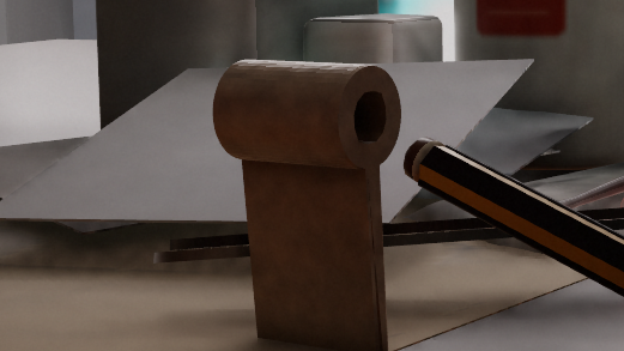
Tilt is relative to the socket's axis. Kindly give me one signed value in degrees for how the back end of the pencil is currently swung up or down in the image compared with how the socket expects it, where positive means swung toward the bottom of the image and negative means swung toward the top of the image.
+19°

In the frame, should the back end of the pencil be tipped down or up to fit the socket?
up

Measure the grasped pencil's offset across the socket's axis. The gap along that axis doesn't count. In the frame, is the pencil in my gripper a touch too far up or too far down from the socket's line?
down

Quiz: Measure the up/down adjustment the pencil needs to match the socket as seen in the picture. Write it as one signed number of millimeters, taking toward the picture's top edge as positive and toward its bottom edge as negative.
+5 mm

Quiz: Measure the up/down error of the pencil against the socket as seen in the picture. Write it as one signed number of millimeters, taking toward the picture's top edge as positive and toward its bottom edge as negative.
-5 mm
